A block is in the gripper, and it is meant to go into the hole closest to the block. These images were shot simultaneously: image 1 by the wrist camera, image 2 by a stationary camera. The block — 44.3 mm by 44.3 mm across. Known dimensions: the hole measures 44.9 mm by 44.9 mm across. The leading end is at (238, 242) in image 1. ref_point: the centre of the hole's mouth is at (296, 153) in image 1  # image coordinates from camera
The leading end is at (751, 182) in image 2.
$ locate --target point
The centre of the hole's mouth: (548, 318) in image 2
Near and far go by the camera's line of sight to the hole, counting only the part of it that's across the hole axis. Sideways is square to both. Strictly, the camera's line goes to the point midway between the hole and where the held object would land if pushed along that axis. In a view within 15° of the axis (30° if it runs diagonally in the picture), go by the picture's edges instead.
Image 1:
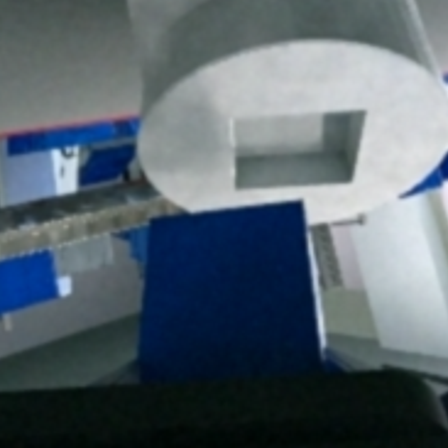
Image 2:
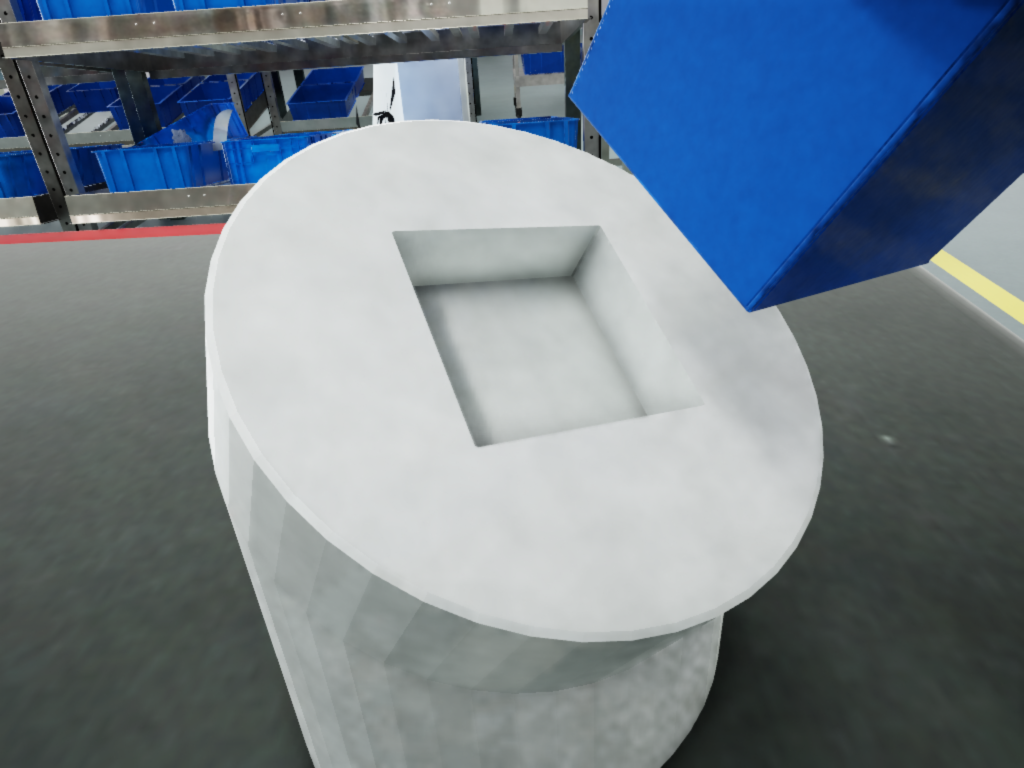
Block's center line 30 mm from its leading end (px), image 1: (241, 348)
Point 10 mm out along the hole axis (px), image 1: (299, 177)
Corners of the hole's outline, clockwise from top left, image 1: (230, 117), (367, 109), (352, 183), (235, 190)
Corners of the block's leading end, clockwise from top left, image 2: (566, 95), (754, 92), (927, 264), (747, 314)
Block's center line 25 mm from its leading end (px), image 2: (864, 24)
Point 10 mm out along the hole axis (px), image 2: (569, 279)
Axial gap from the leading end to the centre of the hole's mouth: 33 mm
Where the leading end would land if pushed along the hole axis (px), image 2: (652, 319)
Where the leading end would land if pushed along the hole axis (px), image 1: (234, 152)
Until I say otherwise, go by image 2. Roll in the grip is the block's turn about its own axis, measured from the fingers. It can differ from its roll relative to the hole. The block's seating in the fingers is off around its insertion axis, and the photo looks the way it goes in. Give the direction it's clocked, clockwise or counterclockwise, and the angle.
counterclockwise, 10°
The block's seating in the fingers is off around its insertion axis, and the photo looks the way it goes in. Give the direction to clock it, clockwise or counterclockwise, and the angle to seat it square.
clockwise, 10°
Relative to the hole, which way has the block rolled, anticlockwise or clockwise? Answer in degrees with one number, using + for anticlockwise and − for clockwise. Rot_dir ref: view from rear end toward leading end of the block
8
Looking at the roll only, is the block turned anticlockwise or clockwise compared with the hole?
Anticlockwise
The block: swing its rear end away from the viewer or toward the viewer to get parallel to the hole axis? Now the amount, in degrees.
Toward, 1°
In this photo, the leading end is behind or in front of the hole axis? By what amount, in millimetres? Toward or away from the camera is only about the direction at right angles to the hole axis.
Behind, 15 mm
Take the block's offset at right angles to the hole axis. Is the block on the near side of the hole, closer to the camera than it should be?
No
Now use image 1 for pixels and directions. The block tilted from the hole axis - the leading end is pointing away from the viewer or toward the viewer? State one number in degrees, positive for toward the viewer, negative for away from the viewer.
1
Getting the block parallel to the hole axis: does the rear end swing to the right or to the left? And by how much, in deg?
Right, 1°
